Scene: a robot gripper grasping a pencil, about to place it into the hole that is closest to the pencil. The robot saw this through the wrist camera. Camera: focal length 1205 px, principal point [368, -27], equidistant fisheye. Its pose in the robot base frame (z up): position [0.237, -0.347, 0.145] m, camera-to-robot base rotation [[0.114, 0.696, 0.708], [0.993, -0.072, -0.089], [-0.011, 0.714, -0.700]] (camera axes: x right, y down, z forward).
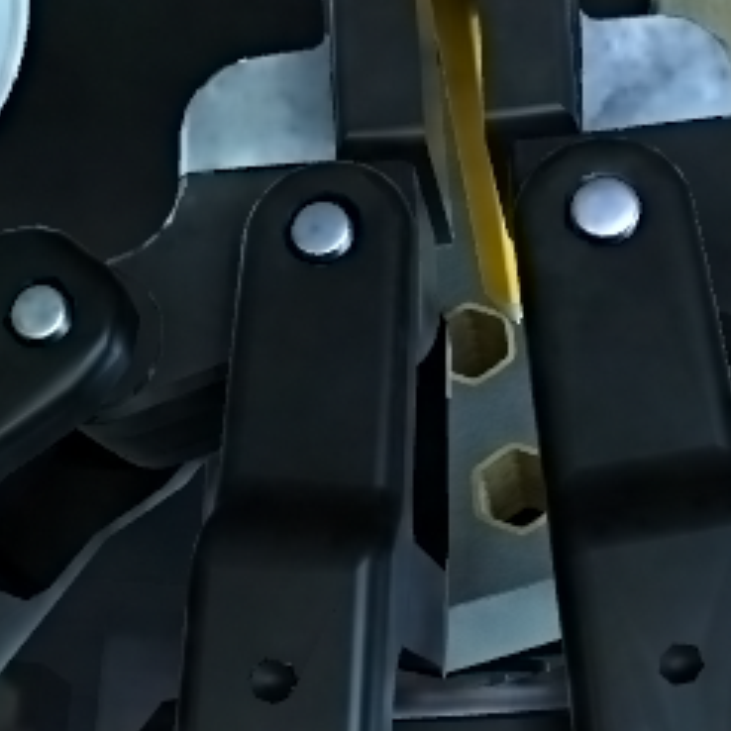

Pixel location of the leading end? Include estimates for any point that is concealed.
[514, 322]

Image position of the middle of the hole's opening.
[470, 342]

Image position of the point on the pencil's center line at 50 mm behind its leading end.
[488, 140]

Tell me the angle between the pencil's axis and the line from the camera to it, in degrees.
25°

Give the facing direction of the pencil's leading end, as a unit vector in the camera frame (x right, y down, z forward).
[0.16, 0.66, 0.73]

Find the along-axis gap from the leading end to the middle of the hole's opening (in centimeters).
0.89 cm

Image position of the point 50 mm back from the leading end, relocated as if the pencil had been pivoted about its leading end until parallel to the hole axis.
[477, 125]

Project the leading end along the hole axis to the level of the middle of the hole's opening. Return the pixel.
[519, 348]

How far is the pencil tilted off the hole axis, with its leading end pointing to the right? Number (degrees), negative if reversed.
-1

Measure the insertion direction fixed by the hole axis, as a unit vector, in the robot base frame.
[1.00, 0.07, 0.00]

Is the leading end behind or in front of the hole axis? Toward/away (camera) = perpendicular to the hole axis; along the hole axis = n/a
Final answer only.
in front

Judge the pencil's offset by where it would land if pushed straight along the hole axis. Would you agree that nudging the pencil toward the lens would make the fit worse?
Yes

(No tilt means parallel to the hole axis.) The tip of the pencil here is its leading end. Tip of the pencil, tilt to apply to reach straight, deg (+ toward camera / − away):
3°

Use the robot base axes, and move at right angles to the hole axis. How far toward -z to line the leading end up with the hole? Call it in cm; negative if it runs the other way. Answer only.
+0.17

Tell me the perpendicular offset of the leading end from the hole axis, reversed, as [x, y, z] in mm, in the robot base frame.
[0.5, -7.6, -1.7]

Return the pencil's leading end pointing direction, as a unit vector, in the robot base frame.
[1.00, 0.05, -0.04]
